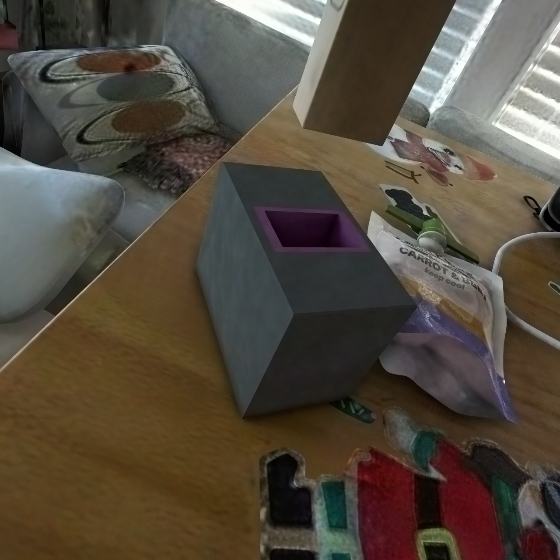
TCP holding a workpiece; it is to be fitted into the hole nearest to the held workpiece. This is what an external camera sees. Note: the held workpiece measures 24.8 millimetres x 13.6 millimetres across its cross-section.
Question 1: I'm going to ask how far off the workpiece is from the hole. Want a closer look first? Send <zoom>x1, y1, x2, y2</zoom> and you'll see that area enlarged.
<zoom>160, 0, 500, 340</zoom>
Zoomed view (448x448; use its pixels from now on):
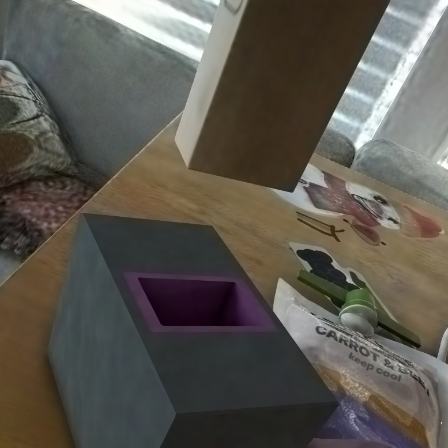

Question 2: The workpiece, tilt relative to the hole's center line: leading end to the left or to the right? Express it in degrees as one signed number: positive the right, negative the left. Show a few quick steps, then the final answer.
Leading end at (233, 166)
30 mm back along its center line: (298, 10)
If it were straight, that would be at (298, 10)
The difference has a component of 0.1 px to the right
At about 5.57 px/mm, that's 0.1 / 5.57 = 0.0 mm
Its back end leans asin(0.0 / 30) = 0° that way
So: 0

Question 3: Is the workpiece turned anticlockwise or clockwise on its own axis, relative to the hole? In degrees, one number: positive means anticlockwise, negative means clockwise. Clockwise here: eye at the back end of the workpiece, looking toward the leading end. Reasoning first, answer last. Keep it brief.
Across its leading end, its midline runs from (179, 154) to (282, 178)
Matched to the hole, that would run from (182, 159) to (279, 174)
So it's rolled about 10° clockwise
So: -10

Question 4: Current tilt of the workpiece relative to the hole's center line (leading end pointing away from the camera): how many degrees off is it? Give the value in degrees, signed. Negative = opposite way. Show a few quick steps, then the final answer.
If it were straight, the workpiece would be seen about 71° from end-on
It's seen about 71° from end-on
Its back end leans 71 - 71 = 0°
So: 0

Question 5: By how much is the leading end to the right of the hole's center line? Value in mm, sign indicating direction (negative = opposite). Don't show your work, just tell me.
-5.6

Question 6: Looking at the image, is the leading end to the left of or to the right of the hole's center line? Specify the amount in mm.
left, 5.6 mm

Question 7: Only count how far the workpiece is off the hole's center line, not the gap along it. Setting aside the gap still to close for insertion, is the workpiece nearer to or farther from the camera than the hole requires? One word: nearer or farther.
farther

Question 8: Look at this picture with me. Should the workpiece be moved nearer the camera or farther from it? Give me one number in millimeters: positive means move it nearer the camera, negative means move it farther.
+3.3 mm

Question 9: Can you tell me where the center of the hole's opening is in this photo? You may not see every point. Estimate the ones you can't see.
(201, 301)

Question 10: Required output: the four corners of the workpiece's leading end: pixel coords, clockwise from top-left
(173, 140), (273, 164), (293, 193), (187, 169)

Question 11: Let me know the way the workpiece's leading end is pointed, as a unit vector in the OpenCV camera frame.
[-0.30, 0.70, 0.65]

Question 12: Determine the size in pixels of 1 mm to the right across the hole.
4.0

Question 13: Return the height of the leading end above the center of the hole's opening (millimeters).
32.2 mm

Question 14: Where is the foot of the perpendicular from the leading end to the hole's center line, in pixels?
(255, 182)

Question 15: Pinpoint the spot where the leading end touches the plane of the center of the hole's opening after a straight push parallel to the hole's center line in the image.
(183, 286)
